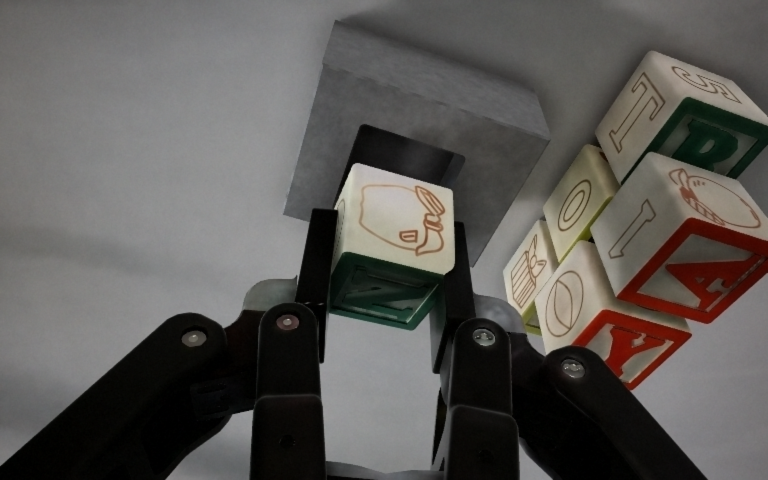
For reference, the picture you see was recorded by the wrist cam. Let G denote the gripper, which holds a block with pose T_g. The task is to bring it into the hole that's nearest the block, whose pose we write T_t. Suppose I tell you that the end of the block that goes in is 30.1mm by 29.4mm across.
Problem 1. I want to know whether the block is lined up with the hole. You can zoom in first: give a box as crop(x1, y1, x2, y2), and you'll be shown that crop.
crop(280, 60, 540, 320)
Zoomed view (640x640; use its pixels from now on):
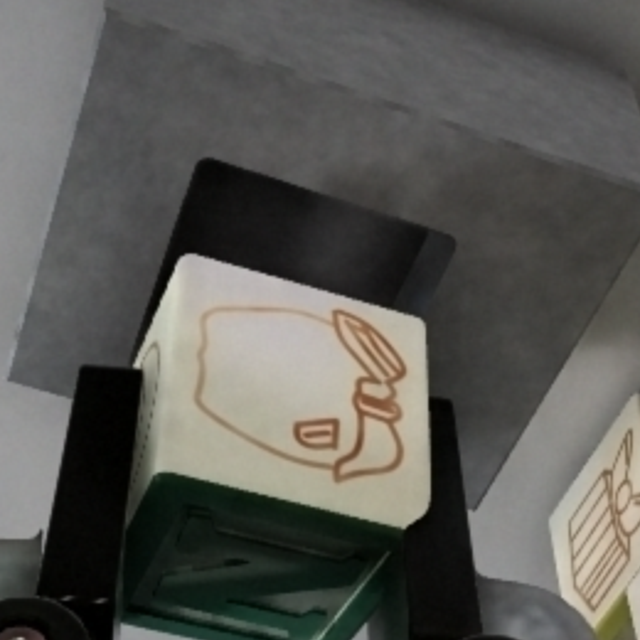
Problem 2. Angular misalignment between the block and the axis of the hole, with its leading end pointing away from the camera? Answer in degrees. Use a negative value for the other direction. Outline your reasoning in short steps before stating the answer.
If it were straight, the block would be seen about 37° from end-on
It's seen about 50° from end-on
Its tail end leans 50 - 37 = 13° further from the camera, so its leading end points nearer to the camera
=> -13
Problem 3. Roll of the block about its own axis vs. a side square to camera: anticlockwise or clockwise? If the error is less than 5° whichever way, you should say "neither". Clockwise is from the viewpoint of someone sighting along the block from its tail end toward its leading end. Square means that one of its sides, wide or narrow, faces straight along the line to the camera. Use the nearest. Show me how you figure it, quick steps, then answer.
Across its leading end, its midline runs from (145, 331) to (378, 392)
Square to the camera, that would run from (141, 355) to (387, 370)
So it's rolled about 17° clockwise
=> clockwise
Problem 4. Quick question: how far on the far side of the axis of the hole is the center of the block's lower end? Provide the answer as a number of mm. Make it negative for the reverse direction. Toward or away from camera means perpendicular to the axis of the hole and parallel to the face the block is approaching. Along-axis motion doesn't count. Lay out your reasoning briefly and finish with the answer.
Leading end at (264, 363), hole at (286, 307)
Gap along the axis ≈ 5.1 mm
Pushed straight in, it lands at (266, 337)
Its miss has a component of 31.5 px further from the camera
Scale that way ≈ 6.75 px/mm
Offset = 31.5 / 6.75 = 4.7 mm
=> 4.7
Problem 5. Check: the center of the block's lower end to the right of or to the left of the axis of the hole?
left
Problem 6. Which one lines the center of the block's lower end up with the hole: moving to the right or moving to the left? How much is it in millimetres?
2.2 mm right
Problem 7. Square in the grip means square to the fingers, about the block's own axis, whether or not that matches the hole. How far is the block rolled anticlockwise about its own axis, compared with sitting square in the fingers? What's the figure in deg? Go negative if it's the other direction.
-14
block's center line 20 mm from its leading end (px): (256, 500)
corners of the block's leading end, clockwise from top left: (182, 246), (430, 315), (333, 460), (114, 405)
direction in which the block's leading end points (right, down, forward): [0.05, -0.80, 0.60]
